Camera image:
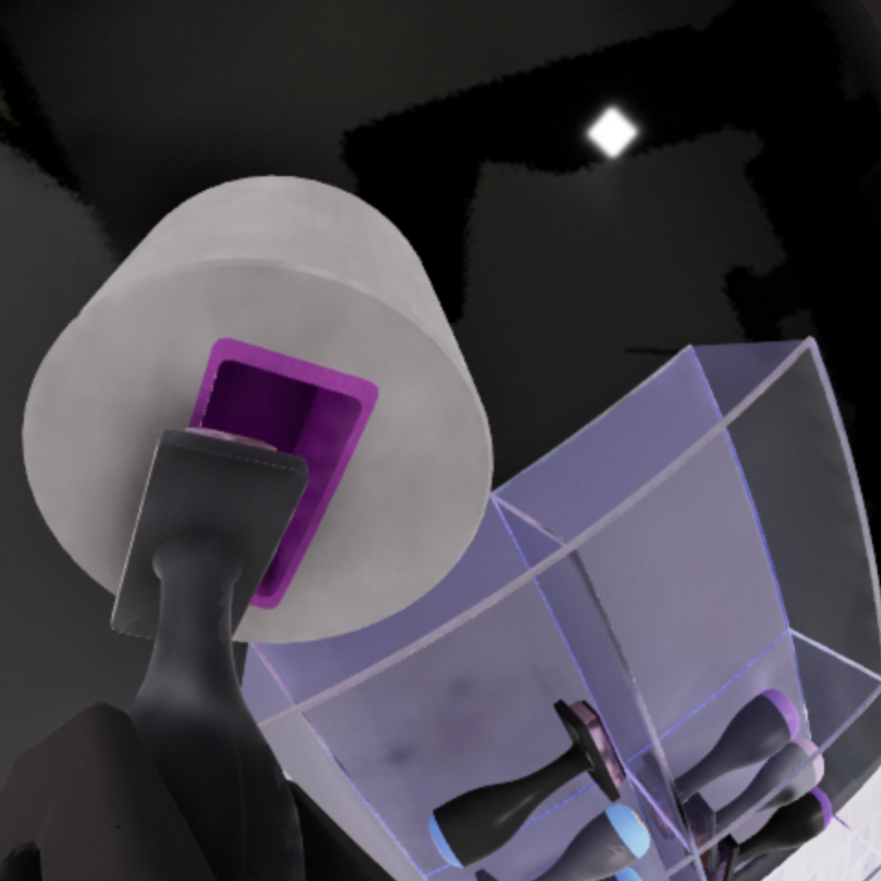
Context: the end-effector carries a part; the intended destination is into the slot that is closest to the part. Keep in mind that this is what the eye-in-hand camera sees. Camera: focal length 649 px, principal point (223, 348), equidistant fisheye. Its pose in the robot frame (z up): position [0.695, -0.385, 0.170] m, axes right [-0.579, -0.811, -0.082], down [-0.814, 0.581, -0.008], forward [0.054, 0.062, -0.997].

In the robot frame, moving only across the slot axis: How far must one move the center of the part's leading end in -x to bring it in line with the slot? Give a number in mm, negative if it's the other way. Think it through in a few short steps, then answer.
Move right ≈ 6.1 mm, along [-0.73, -0.68, -0.03]
Move away from the camera ≈ -4.7 mm, along [-0.60, 0.67, -0.44]
x: 6.1 × -0.73 + -4.7 × -0.6 = -1.6 mm
Final answer: 1.6

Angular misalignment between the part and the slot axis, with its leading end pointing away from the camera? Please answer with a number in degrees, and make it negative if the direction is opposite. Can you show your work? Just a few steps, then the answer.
If it were straight, the part would be seen about 42° from end-on
It's seen about 45° from end-on
Its back end leans 45 - 42 = 3° away from the camera, so its leading end points towards the camera
Final answer: -3

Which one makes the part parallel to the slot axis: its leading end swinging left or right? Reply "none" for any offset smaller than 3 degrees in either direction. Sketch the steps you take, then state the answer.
Leading end at (200, 521)
30 mm back along its center line: (190, 704)
If it were straight, that would be at (155, 693)
The difference has a component of 36.5 px right
At about 9.11 px/mm, that's 36.5 / 9.11 = 4.0 mm
Its back end leans asin(4.0 / 30) = 8° that way, so its leading end points left
Final answer: Right

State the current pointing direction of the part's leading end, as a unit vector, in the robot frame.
[0.44, -0.24, -0.87]

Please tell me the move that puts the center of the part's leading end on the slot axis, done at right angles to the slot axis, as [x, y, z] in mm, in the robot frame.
[-1.6, -7.3, 1.9]

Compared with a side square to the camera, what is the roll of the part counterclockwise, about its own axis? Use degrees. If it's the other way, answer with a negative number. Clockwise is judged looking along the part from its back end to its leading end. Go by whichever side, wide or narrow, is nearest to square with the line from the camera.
-12

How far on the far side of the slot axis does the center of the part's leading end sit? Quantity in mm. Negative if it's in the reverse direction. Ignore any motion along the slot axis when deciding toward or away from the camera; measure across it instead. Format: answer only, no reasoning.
4.7

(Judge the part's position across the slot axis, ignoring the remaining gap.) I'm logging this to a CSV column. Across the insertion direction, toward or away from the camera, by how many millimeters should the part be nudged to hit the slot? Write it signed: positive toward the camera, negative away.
4.7

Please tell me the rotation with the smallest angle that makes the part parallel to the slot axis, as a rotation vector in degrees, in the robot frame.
[-3, 7, -3]

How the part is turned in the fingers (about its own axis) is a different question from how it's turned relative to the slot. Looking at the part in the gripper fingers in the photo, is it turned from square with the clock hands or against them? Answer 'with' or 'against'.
against

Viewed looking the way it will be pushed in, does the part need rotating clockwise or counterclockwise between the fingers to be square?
clockwise

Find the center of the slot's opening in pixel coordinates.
(250, 494)

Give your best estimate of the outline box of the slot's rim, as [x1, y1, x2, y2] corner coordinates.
[157, 356, 365, 599]

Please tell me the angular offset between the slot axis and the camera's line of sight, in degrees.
39

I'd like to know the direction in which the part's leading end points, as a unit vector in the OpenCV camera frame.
[0.01, -0.49, 0.87]

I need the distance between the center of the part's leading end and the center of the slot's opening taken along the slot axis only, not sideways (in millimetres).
2.5

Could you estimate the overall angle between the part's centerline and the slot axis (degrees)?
8
